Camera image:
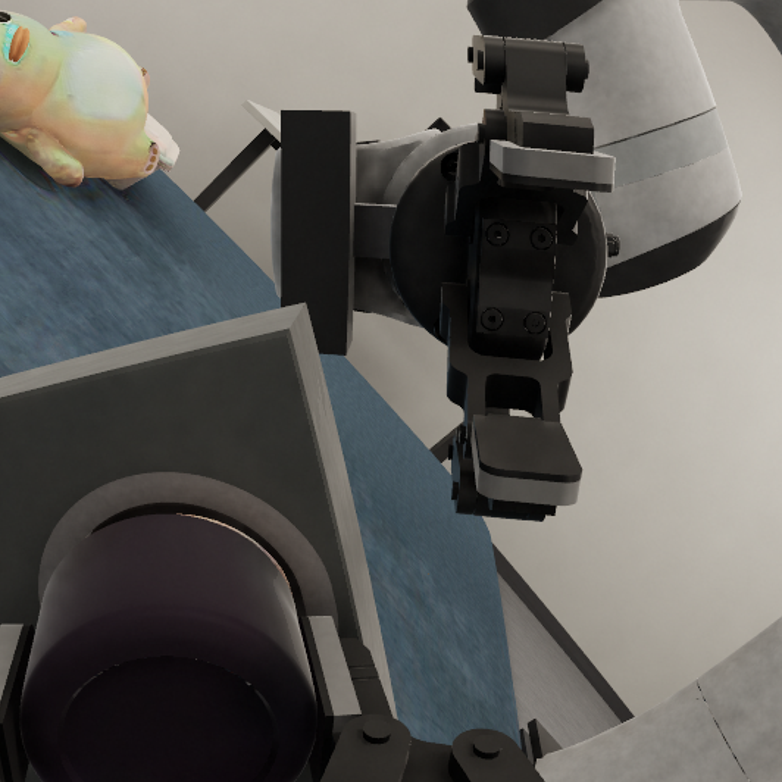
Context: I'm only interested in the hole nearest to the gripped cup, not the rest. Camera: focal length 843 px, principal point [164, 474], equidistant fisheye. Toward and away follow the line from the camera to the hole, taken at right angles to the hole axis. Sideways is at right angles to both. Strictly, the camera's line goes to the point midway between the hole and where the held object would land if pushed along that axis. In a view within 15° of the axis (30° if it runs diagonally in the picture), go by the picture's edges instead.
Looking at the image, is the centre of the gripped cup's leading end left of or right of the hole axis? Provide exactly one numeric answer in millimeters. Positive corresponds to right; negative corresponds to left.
-2.0
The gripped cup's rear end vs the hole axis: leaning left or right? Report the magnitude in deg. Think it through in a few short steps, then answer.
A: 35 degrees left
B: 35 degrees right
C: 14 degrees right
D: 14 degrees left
Leading end at [170, 624]
30 mm back along its center line: [169, 704]
If it were straight, that would be at [131, 700]
The difference has a component of 35.6 px right
At about 5.01 px/mm, that's 35.6 / 5.01 = 7.1 mm
Its rear end leans asin(7.1 / 30) = 14° that way, so its leading end points left
So: C
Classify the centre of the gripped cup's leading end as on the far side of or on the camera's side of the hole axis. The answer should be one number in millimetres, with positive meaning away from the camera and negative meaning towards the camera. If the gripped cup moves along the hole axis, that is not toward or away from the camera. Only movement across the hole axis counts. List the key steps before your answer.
Leading end at [170, 624], hole at [183, 617]
Gap along the axis ≈ 10.7 mm
Pushed straight in, it lands at [181, 601]
Its miss has a component of 13.0 px towards the camera
Scale that way ≈ 3.45 px/mm
Offset = 13.0 / 3.45 = 3.8 mm
So: -3.8
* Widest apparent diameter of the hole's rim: 250 px
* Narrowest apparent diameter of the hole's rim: 204 px
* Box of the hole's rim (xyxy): [66, 502, 307, 716]
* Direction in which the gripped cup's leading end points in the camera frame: [0.01, -0.38, 0.93]
